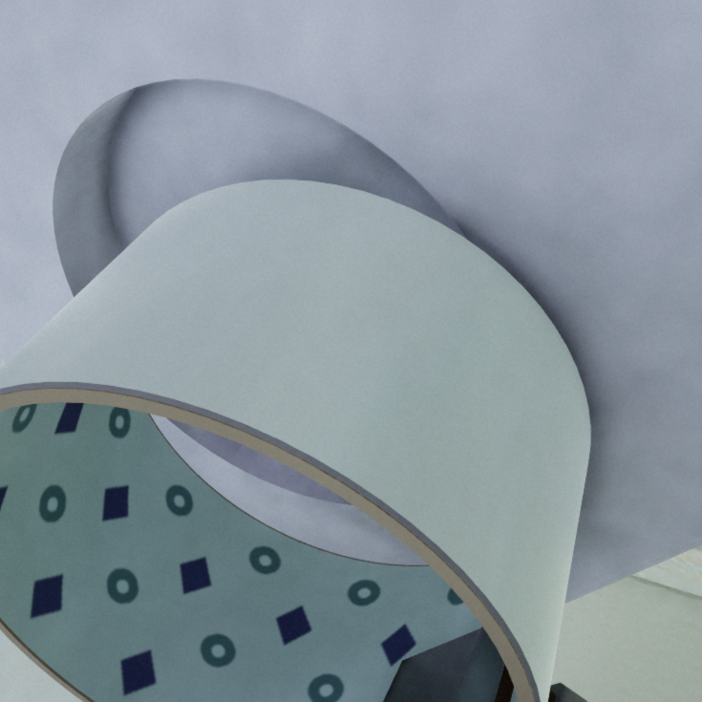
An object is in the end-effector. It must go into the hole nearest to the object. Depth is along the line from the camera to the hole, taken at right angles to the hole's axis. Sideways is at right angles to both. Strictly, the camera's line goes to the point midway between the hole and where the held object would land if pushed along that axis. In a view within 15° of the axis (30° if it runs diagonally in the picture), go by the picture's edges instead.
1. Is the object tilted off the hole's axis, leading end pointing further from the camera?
Yes

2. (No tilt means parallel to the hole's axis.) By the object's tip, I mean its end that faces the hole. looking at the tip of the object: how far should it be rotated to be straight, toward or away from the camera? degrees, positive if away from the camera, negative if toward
-6°

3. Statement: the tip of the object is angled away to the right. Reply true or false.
false

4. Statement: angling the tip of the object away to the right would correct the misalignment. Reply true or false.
true

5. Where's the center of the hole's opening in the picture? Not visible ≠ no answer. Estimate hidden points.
(264, 329)

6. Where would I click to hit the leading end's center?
(331, 407)

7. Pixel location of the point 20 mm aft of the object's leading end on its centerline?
(283, 497)

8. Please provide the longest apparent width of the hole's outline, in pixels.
529 px

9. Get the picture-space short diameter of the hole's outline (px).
343 px

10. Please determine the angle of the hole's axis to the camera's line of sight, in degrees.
51 deg

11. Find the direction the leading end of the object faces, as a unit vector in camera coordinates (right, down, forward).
[0.34, -0.60, 0.73]

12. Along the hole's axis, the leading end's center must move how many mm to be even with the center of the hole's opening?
6.4 mm

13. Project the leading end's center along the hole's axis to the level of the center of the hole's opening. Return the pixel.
(348, 382)

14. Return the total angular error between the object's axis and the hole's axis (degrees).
7 deg
